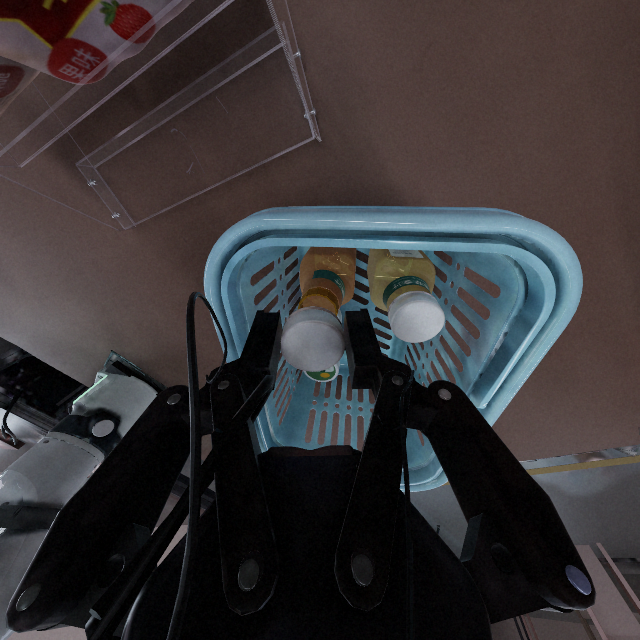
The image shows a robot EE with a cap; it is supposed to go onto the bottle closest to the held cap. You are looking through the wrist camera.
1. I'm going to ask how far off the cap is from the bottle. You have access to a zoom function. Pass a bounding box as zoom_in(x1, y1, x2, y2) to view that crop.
zoom_in(250, 270, 360, 380)
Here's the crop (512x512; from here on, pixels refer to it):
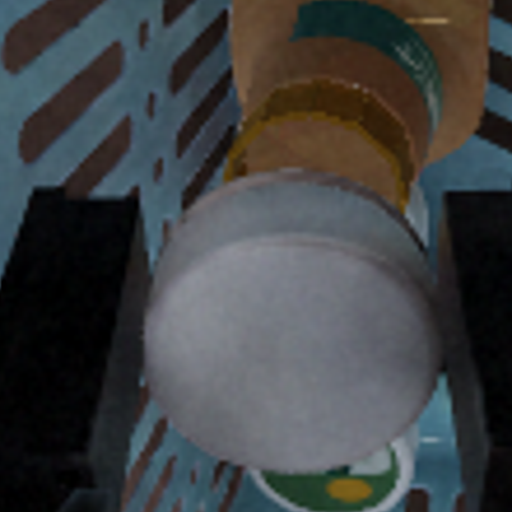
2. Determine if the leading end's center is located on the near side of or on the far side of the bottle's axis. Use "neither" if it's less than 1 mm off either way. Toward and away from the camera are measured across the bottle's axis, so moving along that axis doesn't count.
Near side
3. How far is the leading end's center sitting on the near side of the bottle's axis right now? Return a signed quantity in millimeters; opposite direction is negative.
6
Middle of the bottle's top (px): (313, 196)
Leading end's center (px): (293, 290)
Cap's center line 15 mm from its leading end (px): (292, 357)
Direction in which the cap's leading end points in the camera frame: [-0.02, -0.52, 0.86]
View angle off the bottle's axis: 32.0 degrees
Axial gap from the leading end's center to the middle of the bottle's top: 36 mm
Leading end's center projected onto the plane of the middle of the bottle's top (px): (330, 168)
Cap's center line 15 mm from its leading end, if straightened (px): (272, 359)
